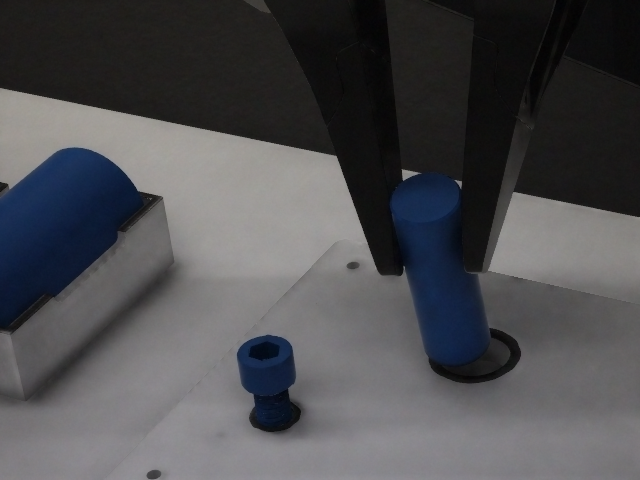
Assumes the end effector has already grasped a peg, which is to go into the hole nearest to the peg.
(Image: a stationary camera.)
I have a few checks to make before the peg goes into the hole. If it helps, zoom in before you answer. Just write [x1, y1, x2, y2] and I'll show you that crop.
[290, 110, 640, 460]
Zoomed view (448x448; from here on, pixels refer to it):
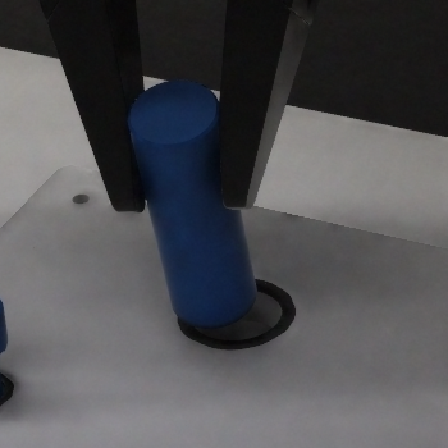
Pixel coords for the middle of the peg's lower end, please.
(214, 296)
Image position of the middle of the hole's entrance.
(235, 312)
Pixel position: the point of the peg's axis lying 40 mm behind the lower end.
(181, 149)
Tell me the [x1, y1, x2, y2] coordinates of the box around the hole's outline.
[190, 286, 282, 340]
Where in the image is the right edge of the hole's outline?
(282, 308)
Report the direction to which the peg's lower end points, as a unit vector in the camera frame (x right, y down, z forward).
[0.19, 0.67, 0.72]
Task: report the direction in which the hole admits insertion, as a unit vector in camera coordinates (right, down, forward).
[0.11, 0.84, 0.53]
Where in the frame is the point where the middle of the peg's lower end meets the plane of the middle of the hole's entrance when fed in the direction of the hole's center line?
(216, 318)
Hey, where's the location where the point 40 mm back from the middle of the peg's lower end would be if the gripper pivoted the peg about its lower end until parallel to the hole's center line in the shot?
(196, 110)
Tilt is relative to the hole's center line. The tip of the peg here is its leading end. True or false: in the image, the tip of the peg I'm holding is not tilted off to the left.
True
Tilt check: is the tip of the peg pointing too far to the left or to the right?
right
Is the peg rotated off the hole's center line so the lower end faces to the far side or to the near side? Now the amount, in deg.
far side, 14.4°
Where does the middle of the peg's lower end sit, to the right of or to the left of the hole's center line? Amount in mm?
left, 3.7 mm
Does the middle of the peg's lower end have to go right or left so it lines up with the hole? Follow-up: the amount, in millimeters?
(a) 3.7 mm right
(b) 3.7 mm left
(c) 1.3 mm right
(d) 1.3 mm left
a
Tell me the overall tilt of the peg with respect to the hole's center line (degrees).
15.1°
